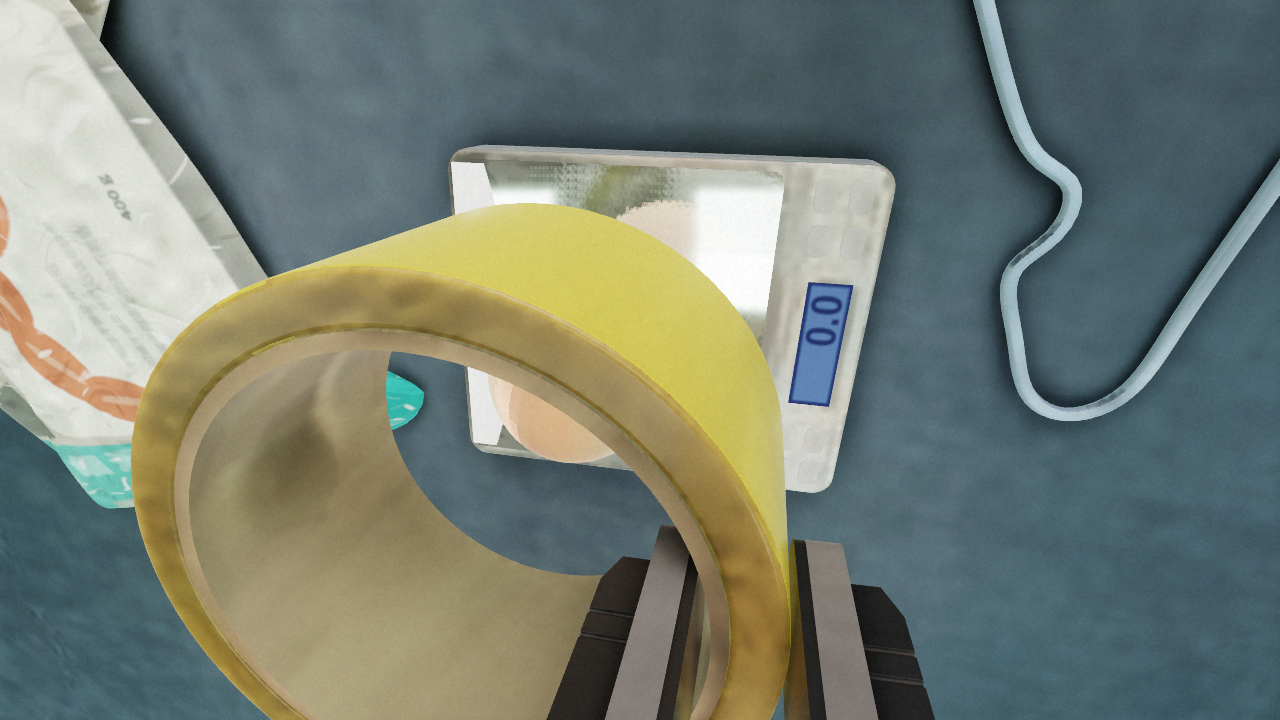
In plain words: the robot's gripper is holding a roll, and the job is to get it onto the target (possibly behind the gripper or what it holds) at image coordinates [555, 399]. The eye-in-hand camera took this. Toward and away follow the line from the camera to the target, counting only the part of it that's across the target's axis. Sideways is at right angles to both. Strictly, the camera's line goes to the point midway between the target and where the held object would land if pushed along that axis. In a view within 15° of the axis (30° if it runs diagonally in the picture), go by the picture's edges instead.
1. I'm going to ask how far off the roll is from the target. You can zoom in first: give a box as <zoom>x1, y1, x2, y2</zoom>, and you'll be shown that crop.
<zoom>190, 60, 850, 720</zoom>
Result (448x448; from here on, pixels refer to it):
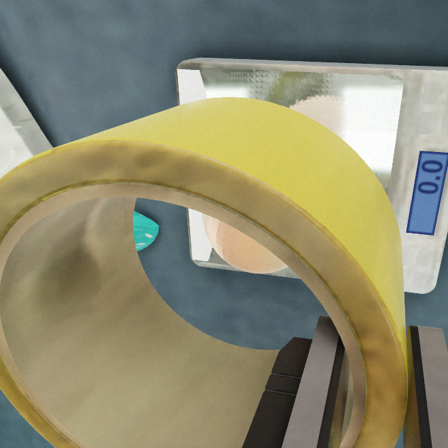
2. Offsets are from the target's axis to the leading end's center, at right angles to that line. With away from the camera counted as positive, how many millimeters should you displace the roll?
-2.7 mm
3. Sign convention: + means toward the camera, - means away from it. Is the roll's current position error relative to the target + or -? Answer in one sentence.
The error is -.
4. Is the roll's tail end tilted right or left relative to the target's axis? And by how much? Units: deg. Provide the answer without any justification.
Left, 1.3 deg
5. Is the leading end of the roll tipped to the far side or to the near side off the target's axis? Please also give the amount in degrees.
Far side, 0.6 deg
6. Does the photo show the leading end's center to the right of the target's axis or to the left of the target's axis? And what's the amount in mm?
Right, 3.4 mm
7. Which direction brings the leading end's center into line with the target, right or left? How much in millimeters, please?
Left, 3.4 mm
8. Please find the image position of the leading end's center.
[245, 253]
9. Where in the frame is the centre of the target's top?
[247, 230]
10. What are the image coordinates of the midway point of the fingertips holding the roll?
[376, 378]
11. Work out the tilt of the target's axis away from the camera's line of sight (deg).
33.2 deg
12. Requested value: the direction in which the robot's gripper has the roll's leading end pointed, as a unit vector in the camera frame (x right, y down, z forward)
[0.19, -0.38, 0.90]
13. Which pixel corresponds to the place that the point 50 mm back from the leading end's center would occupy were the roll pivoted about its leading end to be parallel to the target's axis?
[174, 367]
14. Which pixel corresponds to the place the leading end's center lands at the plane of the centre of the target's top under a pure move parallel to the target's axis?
[252, 240]
